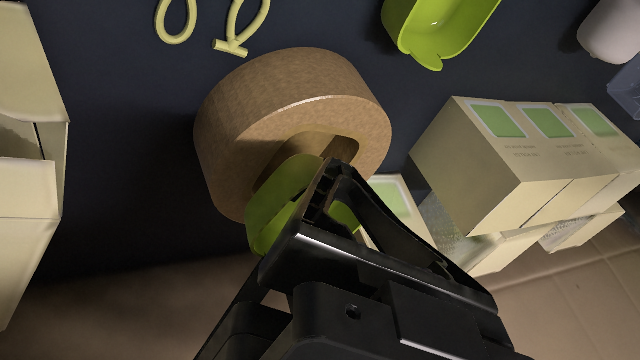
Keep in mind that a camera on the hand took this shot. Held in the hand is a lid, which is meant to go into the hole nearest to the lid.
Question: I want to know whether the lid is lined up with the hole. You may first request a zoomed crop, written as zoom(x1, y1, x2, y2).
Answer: zoom(170, 50, 410, 290)
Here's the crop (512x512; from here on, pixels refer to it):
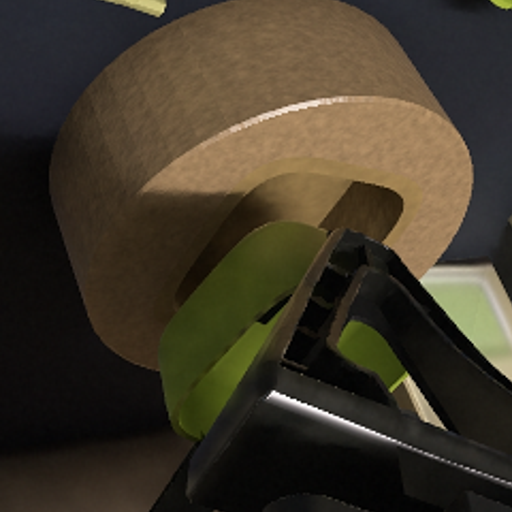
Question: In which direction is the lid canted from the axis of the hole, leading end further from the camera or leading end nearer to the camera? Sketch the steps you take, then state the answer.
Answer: If it were straight, the lid would be seen about 58° from end-on
It's seen about 49° from end-on
Its rear end leans 58 - 49 = 9° nearer to the camera, so its leading end points further from the camera
Answer: Further
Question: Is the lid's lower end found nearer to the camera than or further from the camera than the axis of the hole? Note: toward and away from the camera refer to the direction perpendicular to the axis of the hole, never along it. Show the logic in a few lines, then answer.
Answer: Leading end at [272, 302], hole at [290, 256]
Gap along the axis ≈ 13.0 mm
Pushed straight in, it lands at [251, 254]
Its miss has a component of 17.8 px nearer to the camera
Scale that way ≈ 2.63 px/mm
Offset = 17.8 / 2.63 = 6.8 mm
Answer: Nearer
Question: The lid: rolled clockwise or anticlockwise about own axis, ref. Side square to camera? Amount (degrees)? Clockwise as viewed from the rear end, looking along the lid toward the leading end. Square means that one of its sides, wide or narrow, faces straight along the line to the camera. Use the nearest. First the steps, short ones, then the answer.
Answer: Across its leading end, its midline runs from [214, 365] to [336, 233]
Square to the camera, that would run from [181, 340] to [363, 263]
So it's rolled about 34° anticlockwise
Answer: Anticlockwise, 34°
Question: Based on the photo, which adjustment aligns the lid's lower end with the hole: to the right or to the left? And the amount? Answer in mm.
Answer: Right, 7.4 mm
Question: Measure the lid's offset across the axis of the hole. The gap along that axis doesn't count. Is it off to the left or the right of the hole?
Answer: left
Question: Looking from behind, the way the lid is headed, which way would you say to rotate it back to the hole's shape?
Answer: Counterclockwise.
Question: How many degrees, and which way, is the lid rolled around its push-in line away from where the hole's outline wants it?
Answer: 10° clockwise.
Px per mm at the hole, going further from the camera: 2.6
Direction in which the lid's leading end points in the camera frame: [-0.33, -0.67, 0.66]
